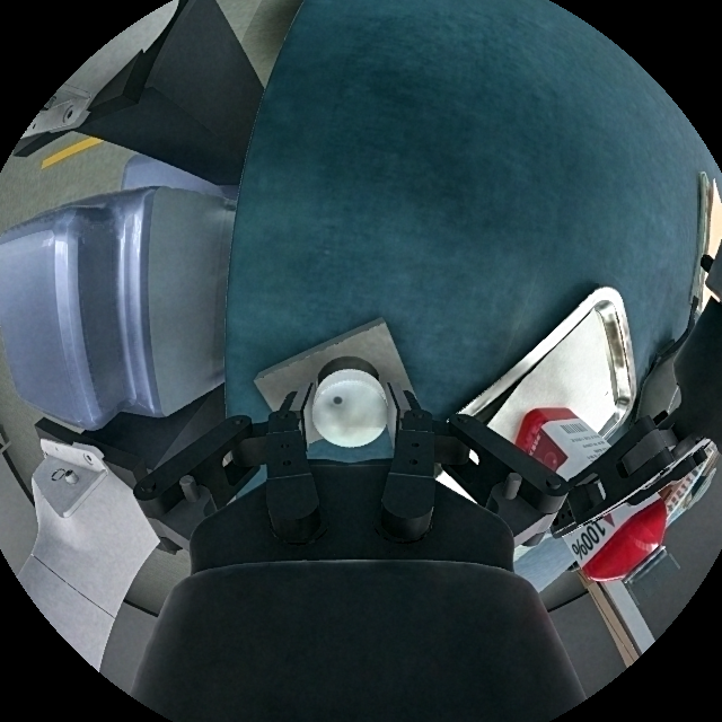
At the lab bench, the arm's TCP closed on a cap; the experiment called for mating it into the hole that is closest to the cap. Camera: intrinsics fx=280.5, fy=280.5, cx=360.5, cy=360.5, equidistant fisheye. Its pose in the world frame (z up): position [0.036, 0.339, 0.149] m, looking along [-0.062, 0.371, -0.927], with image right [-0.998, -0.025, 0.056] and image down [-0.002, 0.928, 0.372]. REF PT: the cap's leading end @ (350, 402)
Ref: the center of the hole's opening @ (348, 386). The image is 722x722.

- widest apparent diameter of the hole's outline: 65 px
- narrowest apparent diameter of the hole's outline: 57 px
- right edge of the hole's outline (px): (380, 385)
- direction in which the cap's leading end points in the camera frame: [-0.05, -0.30, 0.95]
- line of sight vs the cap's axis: 26°
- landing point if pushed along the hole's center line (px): (349, 385)
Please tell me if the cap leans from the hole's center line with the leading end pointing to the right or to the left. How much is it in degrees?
0°
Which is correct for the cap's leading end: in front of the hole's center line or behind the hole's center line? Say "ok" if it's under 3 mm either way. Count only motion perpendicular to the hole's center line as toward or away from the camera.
ok
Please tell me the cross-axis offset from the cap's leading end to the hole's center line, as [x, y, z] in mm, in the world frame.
[0.6, 0.4, 0.0]
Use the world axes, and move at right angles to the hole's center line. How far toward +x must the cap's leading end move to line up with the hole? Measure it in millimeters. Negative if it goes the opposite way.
+1
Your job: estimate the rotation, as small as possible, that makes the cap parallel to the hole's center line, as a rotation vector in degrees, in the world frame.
[-5, -1, 0]
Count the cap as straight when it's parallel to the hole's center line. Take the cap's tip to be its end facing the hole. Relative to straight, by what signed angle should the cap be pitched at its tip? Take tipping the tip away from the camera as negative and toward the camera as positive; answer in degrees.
+5°
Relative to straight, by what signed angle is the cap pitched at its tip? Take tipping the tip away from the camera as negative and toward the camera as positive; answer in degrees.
-5°
